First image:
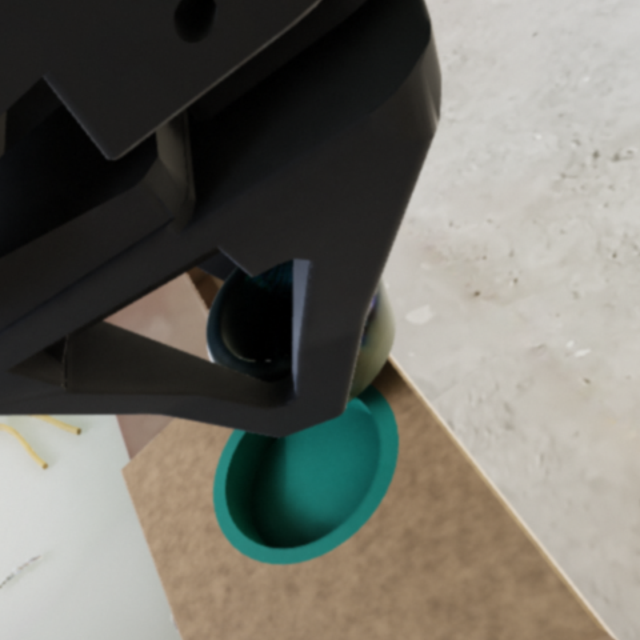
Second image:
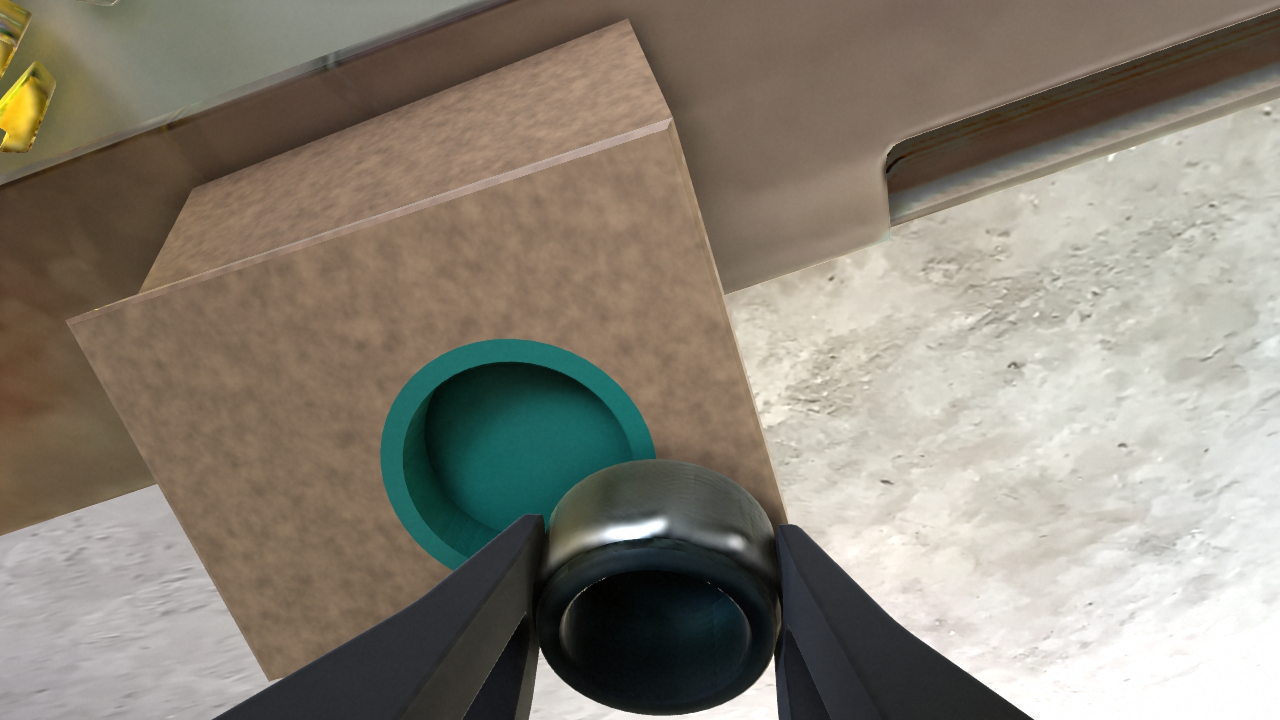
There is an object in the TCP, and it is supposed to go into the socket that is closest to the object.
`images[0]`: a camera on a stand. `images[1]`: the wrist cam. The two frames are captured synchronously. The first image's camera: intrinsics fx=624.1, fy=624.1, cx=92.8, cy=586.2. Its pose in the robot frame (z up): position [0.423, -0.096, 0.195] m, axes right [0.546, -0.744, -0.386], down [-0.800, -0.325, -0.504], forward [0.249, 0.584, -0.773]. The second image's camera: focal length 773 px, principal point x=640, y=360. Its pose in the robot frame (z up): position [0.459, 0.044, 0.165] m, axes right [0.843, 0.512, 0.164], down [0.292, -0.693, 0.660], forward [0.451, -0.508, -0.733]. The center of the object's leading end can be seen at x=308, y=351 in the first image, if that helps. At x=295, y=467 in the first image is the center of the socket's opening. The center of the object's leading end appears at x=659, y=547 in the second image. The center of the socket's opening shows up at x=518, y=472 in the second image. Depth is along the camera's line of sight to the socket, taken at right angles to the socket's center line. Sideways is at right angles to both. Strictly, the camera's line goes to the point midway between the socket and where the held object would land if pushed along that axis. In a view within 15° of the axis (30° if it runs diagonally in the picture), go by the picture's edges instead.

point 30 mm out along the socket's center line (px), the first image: x=214, y=413
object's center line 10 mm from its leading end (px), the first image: x=293, y=324
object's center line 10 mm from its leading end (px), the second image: x=657, y=596
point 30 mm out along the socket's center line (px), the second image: x=466, y=585
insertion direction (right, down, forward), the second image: [0.06, -0.32, 0.94]
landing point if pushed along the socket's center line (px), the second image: x=661, y=529
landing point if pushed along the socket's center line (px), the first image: x=320, y=362
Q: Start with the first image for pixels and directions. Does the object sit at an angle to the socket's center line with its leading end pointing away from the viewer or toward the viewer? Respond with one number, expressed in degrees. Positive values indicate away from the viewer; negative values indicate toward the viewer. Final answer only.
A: 6
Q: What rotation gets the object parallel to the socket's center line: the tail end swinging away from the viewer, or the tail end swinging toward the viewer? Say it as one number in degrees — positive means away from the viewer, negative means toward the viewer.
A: 6
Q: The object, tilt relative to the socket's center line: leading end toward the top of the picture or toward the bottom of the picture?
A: down
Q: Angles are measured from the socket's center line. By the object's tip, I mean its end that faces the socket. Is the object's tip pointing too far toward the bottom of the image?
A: Yes
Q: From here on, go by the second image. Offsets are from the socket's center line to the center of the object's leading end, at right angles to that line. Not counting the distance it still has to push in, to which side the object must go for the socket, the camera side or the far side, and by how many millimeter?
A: To the camera side, 4.2 mm.
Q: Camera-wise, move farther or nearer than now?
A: Nearer
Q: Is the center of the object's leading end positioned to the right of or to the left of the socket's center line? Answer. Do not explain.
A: right
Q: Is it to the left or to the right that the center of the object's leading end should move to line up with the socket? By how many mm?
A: 24.3 mm left
